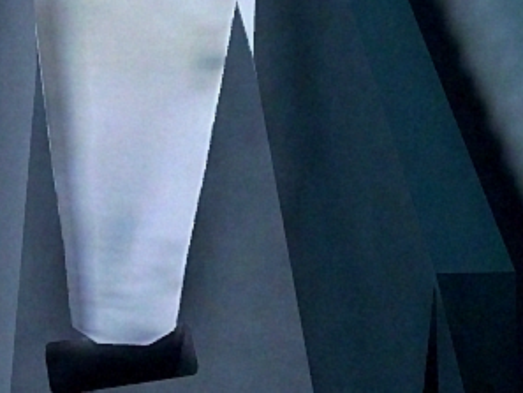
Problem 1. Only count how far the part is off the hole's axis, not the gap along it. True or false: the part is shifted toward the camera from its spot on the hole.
False
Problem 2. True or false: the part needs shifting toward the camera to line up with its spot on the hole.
True
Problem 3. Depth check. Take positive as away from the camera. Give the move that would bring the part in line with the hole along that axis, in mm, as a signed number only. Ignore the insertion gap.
-2
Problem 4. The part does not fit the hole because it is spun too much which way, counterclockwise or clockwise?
clockwise
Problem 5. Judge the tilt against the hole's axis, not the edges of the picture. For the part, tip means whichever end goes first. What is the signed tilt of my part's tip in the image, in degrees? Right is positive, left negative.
3°
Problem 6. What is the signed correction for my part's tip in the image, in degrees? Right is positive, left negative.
-3°
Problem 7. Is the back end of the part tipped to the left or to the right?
left
